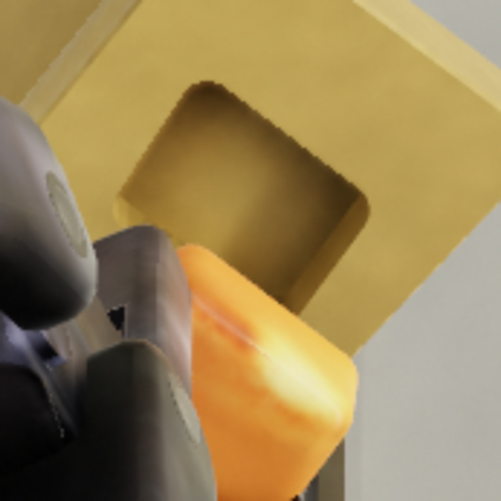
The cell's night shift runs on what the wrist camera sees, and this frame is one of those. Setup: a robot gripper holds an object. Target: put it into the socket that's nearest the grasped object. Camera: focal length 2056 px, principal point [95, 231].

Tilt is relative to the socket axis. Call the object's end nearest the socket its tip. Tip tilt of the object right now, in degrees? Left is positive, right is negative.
-4.4°
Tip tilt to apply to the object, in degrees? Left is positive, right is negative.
+4.4°
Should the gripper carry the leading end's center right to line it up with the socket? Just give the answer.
Yes
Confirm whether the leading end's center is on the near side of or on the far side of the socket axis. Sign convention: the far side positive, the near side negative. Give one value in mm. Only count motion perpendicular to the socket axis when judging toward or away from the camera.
-1.1
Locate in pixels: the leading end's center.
[231, 355]
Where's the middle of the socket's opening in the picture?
[241, 208]
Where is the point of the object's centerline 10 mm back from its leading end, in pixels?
[226, 410]
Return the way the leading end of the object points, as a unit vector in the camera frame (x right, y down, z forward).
[0.11, -0.43, 0.90]
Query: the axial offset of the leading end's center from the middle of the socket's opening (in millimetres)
32.6 mm
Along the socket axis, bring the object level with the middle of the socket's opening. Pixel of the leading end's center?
[222, 200]
